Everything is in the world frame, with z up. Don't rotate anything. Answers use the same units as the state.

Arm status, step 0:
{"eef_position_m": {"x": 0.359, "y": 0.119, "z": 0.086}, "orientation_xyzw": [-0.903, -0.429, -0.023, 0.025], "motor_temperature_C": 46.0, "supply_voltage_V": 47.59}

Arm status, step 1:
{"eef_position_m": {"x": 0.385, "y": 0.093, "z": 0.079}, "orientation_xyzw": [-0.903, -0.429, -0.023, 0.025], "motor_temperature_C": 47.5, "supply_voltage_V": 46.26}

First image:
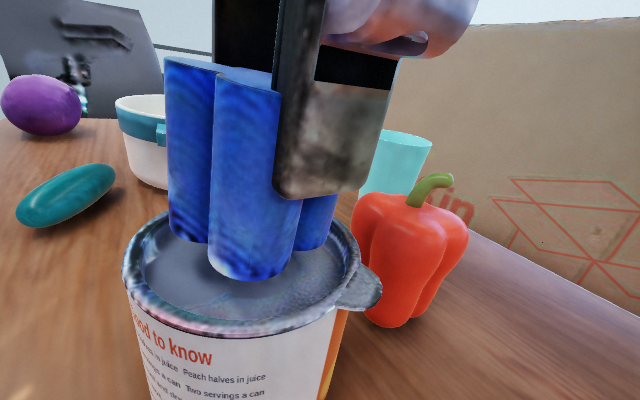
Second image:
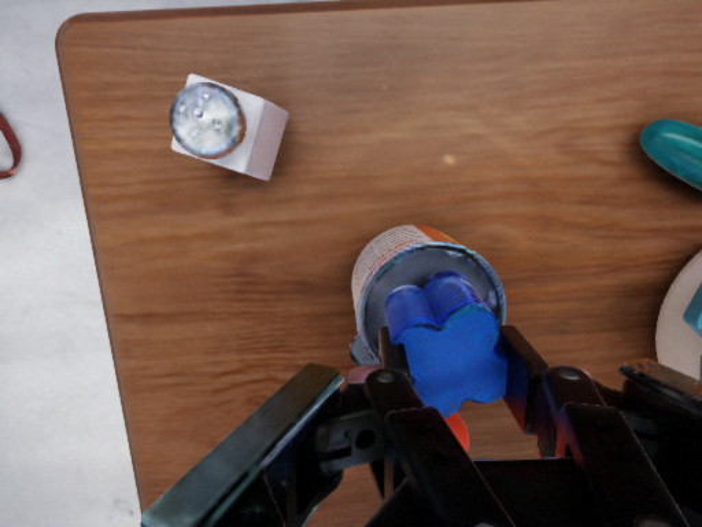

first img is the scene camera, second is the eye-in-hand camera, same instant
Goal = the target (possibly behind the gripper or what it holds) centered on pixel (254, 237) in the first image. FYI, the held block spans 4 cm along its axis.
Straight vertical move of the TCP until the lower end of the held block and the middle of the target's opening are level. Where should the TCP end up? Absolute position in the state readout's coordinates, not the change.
{"x": 0.385, "y": 0.093, "z": 0.075}

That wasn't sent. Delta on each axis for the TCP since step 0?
{"x": 0.026, "y": -0.026, "z": -0.007}

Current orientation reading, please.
[-0.903, -0.429, -0.023, 0.025]
